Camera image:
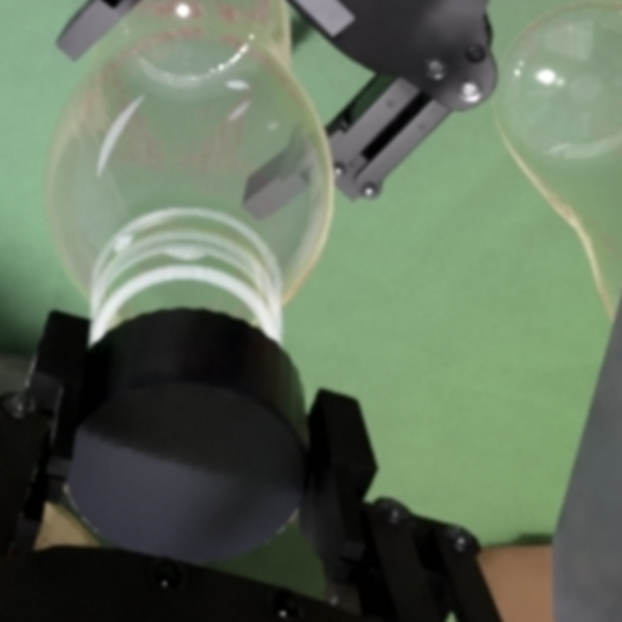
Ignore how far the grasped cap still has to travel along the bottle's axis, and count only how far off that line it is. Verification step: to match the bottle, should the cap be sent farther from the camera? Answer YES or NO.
NO
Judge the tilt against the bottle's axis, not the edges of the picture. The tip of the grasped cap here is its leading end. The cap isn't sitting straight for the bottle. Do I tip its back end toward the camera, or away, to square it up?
Toward
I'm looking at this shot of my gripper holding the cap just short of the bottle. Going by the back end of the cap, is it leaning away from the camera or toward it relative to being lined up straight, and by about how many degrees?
Away from the camera, 5.3°
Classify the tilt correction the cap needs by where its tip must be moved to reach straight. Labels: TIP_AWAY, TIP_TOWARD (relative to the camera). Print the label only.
TIP_AWAY
